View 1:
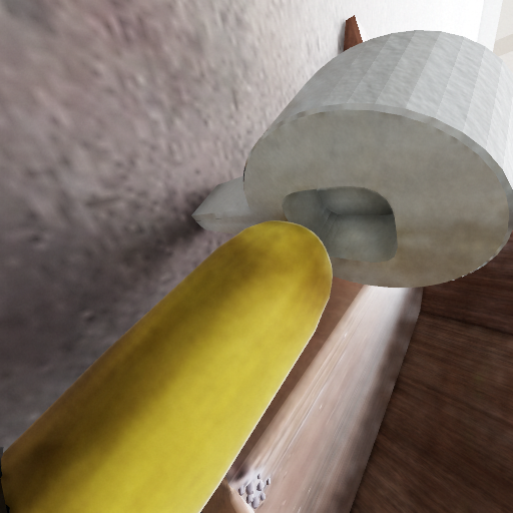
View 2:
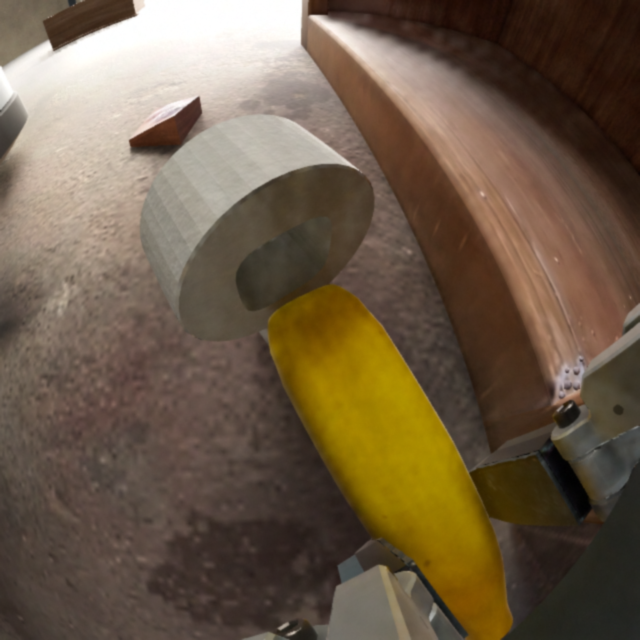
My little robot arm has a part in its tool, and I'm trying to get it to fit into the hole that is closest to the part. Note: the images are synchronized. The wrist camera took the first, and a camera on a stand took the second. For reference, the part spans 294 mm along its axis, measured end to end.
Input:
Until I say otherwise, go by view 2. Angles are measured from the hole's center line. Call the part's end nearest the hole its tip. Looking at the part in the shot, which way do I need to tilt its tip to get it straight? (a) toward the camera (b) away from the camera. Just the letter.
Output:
b
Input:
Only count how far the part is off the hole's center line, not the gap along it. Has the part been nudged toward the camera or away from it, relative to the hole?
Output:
Away from it
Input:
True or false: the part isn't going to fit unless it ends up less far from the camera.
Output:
True
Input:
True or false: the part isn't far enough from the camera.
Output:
False
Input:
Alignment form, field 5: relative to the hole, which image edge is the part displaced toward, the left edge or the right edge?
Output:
Left edge
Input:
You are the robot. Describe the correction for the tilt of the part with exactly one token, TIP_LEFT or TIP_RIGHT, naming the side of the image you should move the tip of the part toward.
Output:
TIP_LEFT
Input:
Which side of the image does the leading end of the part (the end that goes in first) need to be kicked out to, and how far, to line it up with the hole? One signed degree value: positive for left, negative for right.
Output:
9°
